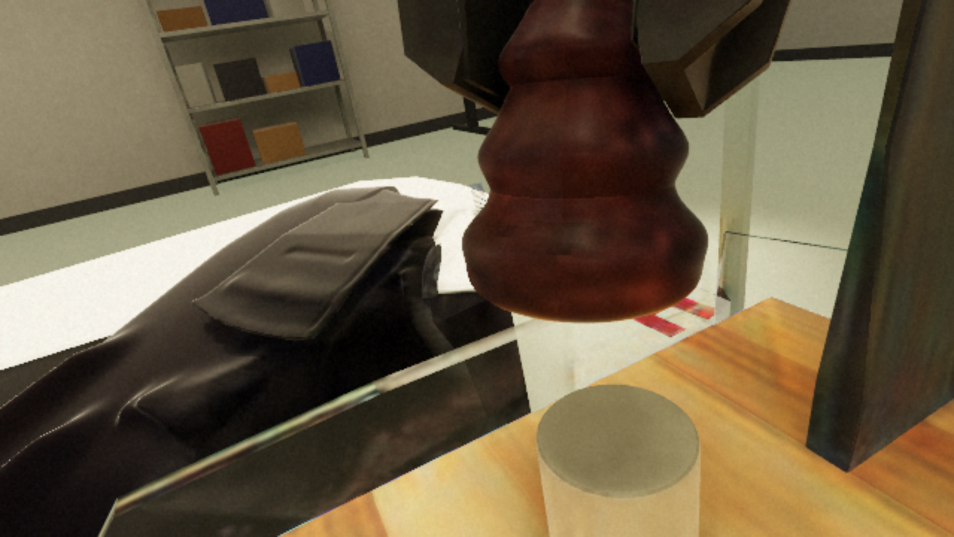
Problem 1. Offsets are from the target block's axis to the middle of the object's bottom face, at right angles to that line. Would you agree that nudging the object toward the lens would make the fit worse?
Yes
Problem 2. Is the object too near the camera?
Yes
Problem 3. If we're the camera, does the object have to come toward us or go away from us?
away from us
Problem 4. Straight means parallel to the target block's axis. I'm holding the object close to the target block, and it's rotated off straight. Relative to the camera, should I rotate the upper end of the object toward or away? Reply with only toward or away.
toward
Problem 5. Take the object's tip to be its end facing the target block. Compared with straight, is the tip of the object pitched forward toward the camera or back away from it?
The tip is pitched forward toward the camera.
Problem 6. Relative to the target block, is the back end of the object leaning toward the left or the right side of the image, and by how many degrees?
Toward the right side, 4.4 degrees
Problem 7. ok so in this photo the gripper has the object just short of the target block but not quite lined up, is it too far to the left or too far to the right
too far to the left
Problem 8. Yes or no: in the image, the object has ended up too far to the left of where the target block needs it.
Yes
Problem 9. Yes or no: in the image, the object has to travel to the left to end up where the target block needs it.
No
